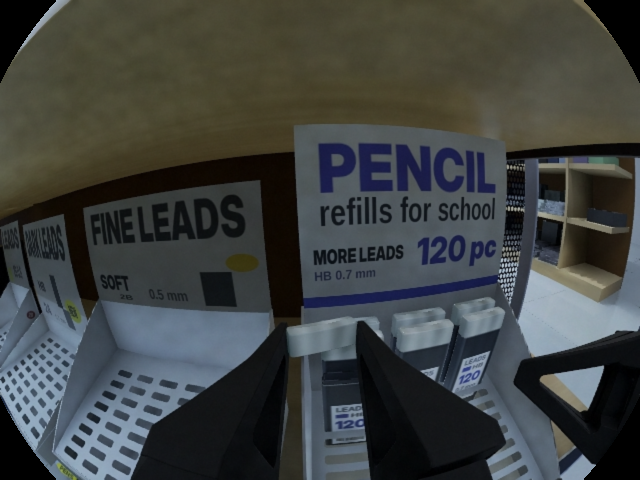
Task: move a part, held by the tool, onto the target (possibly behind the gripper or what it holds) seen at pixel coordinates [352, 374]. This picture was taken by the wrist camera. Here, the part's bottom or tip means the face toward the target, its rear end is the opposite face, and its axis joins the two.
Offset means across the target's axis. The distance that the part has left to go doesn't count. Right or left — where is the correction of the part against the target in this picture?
Right

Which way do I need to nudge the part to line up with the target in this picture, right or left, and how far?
Right, 14.5 mm

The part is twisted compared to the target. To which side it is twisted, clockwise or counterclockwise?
Counterclockwise

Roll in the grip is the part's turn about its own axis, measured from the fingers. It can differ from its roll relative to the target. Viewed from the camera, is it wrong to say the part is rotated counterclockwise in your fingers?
No

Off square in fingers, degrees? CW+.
-20°

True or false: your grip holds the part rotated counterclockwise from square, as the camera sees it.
True

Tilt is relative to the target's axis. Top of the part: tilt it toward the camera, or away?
Toward

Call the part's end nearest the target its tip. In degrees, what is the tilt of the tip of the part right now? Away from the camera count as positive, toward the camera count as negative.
-4°

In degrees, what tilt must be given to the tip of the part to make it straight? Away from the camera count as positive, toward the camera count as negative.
+4°
